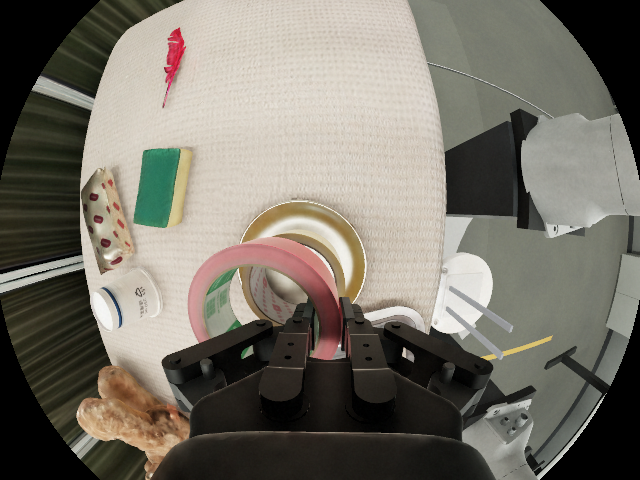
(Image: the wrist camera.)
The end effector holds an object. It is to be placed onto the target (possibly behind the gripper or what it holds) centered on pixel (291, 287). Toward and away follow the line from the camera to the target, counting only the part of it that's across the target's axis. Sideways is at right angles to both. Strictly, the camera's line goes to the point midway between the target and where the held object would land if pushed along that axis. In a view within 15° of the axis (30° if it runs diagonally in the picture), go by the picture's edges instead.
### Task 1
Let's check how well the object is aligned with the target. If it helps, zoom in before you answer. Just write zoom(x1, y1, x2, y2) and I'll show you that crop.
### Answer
zoom(200, 210, 390, 400)
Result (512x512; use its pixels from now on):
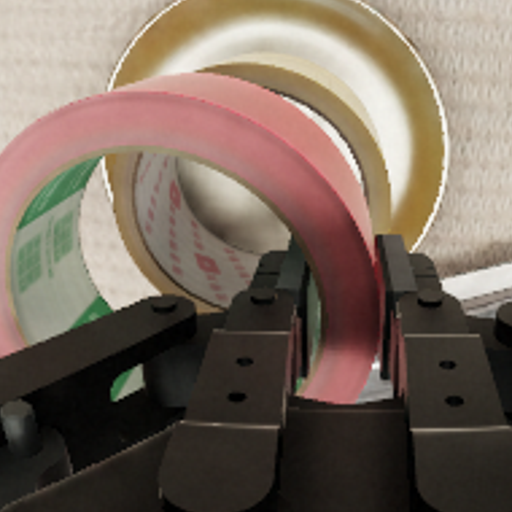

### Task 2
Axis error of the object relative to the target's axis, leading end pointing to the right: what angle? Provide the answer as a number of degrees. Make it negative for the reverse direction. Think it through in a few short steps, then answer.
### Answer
Leading end at [197, 245]
30 mm back along its center line: [170, 287]
If it were straight, that would be at [169, 289]
The difference has a component of 0.0 px to the right
At about 4.06 px/mm, that's 0.0 / 4.06 = 0.0 mm
Its rear end leans asin(0.0 / 30) = 0° that way
So: 0

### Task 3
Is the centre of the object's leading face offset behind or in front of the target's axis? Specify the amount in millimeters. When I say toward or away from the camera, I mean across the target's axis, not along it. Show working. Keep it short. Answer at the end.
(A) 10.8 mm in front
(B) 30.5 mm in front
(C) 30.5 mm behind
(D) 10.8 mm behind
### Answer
Leading end at [197, 245], target at [246, 207]
Gap along the axis ≈ 19.3 mm
Pushed straight on, it lands at [211, 223]
Its miss has a component of 30.8 px away from the viewer
Scale that way ≈ 2.86 px/mm
Offset = 30.8 / 2.86 = 10.8 mm
So: D
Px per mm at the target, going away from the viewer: 2.9
